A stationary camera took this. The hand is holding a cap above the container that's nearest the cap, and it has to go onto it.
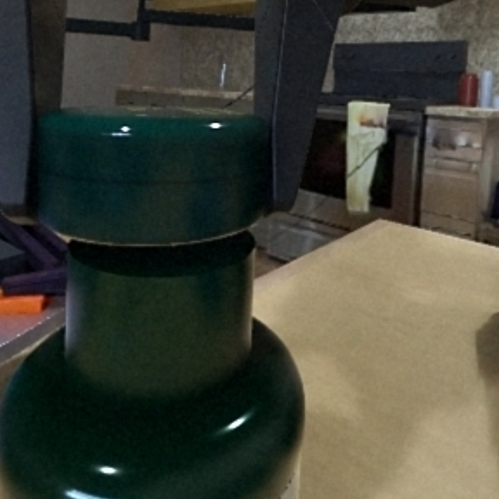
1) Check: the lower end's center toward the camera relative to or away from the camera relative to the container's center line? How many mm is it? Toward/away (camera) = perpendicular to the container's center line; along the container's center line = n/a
away, 6.2 mm
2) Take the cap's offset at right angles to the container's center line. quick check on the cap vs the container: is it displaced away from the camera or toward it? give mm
away from the camera, 6.2 mm
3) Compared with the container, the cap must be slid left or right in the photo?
Right
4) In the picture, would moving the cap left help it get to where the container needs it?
No
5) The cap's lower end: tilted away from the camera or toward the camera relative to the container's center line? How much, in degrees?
toward, 1°
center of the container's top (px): (165, 238)
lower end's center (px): (157, 209)
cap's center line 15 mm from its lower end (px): (159, 128)
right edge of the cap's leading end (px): (262, 207)
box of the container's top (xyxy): [68, 212, 255, 277]
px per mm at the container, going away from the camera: 2.0
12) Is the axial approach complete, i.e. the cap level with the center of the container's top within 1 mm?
no
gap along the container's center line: 3.3 mm
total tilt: 1°
